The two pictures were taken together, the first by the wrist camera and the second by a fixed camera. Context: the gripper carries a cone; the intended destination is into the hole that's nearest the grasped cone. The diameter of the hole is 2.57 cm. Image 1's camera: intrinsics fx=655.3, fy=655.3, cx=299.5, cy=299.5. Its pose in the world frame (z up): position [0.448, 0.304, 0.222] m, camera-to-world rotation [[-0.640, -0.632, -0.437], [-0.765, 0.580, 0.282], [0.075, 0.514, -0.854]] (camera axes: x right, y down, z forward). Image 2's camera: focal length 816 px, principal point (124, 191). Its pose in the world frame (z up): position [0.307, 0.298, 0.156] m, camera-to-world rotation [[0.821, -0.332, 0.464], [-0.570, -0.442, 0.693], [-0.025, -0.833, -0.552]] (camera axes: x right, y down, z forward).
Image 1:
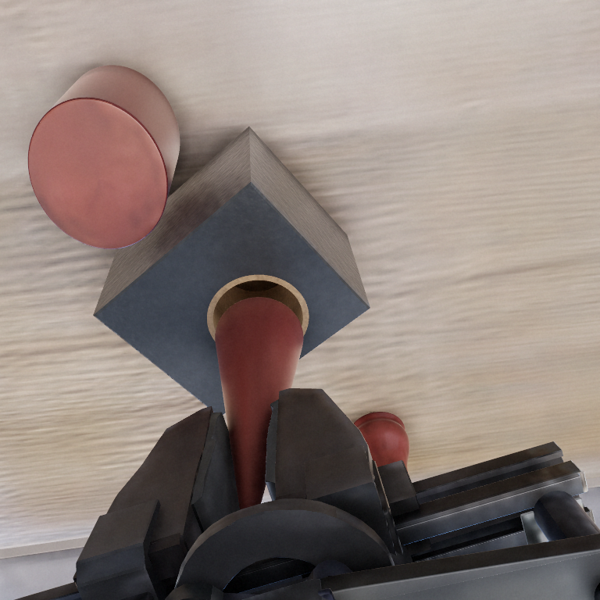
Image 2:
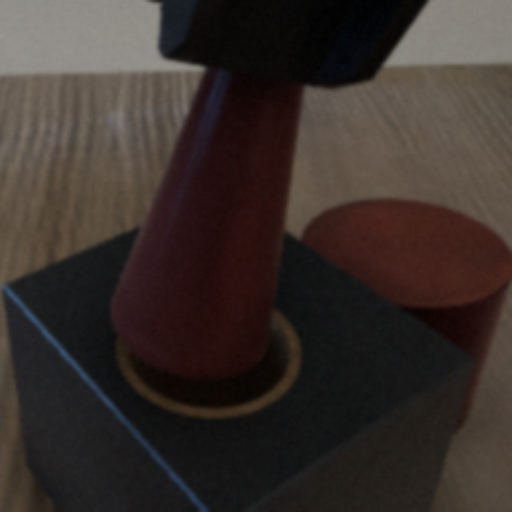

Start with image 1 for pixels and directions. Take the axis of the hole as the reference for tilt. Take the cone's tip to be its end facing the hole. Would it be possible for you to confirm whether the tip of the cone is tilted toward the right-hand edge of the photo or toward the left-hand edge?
It is tilted toward the right-hand edge.
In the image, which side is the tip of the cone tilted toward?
Right
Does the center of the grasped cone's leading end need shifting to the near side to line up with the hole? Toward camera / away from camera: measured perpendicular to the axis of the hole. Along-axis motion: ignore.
Yes
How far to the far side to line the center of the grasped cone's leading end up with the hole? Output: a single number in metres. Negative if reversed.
-0.0030
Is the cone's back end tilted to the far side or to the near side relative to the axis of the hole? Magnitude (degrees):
Near side, 11 degrees
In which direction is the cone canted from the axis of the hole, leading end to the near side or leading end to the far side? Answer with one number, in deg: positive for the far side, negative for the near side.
11
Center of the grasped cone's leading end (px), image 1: (259, 337)
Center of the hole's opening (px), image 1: (258, 319)
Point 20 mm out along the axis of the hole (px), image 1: (259, 360)
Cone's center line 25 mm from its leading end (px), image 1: (257, 378)
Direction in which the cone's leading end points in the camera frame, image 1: [-0.03, -0.35, 0.94]
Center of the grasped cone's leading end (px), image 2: (189, 322)
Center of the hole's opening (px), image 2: (207, 345)
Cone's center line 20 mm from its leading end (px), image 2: (217, 216)
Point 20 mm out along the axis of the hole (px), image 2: (212, 245)
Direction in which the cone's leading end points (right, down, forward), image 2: [-0.16, 0.83, 0.53]
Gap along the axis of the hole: 0.0050 m
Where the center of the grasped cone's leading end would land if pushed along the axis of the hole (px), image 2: (188, 345)
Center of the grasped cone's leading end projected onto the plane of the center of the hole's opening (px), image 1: (259, 328)
